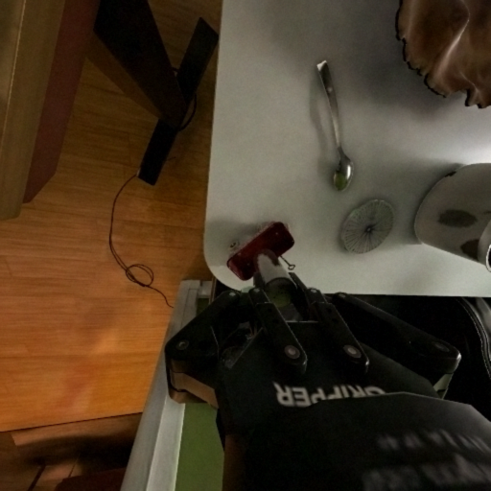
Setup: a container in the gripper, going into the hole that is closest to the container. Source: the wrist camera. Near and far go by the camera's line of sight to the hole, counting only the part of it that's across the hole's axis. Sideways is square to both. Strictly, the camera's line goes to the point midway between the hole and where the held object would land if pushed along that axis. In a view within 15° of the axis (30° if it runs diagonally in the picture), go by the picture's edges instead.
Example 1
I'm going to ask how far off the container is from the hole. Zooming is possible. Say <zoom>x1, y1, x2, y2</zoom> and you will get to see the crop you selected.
<zoom>190, 200, 340, 350</zoom>
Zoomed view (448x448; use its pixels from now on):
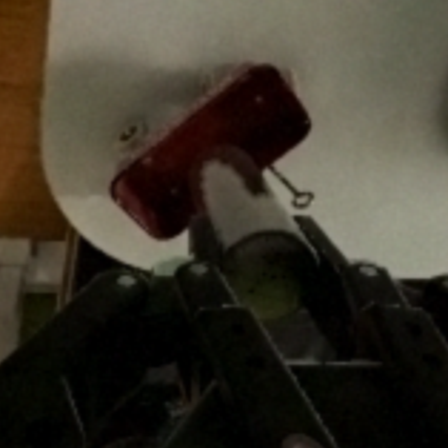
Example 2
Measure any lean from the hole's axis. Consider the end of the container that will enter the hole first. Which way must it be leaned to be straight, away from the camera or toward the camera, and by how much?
Toward the camera, 11°
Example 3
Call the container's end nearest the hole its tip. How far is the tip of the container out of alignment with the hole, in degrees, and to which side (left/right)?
2 degrees, right
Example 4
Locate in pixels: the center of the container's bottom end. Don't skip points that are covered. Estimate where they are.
(222, 176)
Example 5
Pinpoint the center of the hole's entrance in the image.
(211, 158)
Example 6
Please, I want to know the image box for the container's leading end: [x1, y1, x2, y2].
[188, 144, 255, 208]
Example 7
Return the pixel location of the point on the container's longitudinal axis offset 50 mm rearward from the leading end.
(245, 228)
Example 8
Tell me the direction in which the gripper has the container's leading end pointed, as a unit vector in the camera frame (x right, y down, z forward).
[-0.05, -0.28, 0.96]
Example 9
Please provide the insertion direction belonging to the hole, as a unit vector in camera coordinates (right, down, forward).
[-0.18, -0.41, 0.90]
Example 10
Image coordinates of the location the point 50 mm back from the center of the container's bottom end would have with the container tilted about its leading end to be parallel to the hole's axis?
(261, 244)
